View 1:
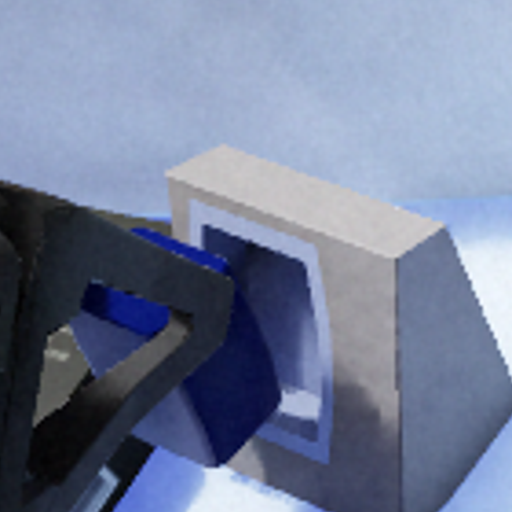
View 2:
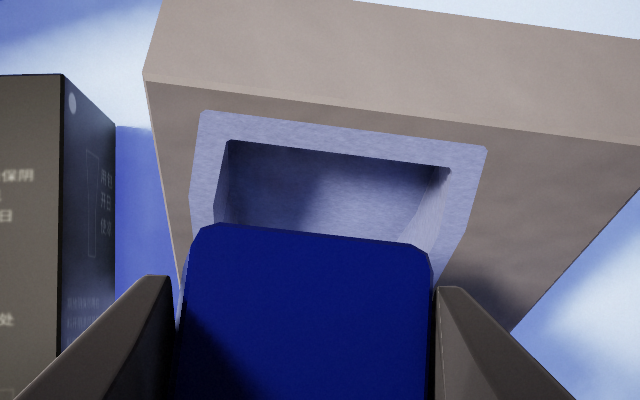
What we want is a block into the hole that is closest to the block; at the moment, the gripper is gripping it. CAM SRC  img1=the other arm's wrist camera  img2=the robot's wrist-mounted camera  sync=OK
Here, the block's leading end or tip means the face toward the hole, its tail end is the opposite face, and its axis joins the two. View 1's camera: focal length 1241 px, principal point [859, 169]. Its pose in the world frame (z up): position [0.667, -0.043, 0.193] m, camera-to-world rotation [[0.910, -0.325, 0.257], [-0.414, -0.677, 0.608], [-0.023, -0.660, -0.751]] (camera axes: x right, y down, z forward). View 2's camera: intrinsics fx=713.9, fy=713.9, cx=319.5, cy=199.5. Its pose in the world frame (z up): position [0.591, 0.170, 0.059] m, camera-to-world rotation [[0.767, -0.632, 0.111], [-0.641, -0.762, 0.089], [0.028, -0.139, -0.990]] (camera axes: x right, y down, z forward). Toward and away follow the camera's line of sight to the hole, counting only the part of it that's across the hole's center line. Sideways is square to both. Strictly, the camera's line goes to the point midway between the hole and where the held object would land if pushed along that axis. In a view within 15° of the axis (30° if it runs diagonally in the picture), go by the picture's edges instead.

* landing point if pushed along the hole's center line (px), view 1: [246, 295]
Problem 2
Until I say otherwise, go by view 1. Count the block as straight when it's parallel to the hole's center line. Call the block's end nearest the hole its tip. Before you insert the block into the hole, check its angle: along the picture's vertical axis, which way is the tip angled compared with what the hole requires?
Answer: Up
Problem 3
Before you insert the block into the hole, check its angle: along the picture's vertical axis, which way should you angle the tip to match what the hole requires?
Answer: Down
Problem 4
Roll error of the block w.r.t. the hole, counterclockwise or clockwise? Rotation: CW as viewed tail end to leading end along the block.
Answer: clockwise
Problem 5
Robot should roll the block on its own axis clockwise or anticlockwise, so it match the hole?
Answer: anticlockwise
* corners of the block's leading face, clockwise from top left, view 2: [181, 216], [448, 246], [370, 298], [203, 280]
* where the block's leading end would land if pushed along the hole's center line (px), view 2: [305, 211]
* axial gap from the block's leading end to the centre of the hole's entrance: 9.4 mm
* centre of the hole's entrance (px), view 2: [320, 246]
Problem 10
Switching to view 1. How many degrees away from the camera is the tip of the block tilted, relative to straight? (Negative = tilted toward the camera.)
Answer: -11°
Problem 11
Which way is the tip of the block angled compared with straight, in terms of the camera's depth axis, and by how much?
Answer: Toward the camera, 11°
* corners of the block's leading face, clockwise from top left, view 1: [130, 219], [240, 262], [293, 399], [193, 358]
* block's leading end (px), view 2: [298, 267]
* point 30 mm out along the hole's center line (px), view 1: [158, 403]
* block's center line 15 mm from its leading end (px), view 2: [288, 374]
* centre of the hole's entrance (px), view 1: [261, 336]
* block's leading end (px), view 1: [215, 314]
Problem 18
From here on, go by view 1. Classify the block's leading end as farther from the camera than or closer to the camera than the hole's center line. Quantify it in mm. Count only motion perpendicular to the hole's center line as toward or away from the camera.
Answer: closer, 5.0 mm
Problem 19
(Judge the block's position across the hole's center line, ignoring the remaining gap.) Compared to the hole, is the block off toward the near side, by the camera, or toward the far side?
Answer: Toward the near side, 5.0 mm.
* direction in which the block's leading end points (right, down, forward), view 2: [0.09, -0.96, 0.26]
